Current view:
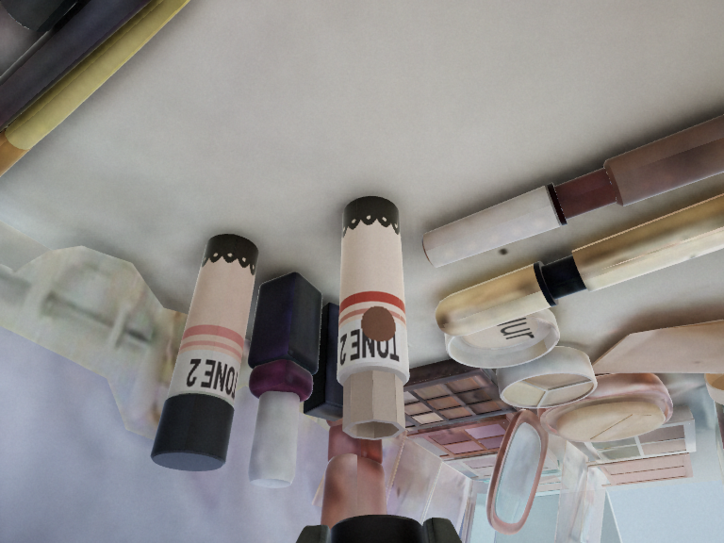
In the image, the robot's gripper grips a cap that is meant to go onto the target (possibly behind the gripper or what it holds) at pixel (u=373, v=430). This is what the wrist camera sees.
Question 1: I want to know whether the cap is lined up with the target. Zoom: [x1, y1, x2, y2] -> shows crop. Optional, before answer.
[280, 313, 510, 543]
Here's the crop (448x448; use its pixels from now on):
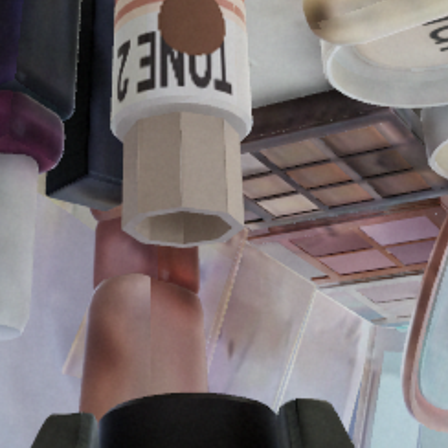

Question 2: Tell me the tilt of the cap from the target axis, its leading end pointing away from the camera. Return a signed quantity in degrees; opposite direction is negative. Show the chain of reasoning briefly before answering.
If it were straight, the cap would be seen about 82° from end-on
It's seen about 76° from end-on
Its rear end leans 82 - 76 = 6° towards the camera, so its leading end points away from the camera
=> 6

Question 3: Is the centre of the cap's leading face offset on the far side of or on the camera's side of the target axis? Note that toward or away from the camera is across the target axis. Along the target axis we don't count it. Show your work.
Leading end at (189, 417), target at (183, 228)
Gap along the axis ≈ 21.6 mm
Pushed straight on, it lands at (186, 220)
Its miss has a component of 8.4 px towards the camera
Scale that way ≈ 2.69 px/mm
Offset = 8.4 / 2.69 = 3.1 mm
=> camera's side

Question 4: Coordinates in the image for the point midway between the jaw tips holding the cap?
(188, 446)

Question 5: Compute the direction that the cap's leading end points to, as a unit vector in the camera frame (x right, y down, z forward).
[-0.01, -0.73, 0.68]
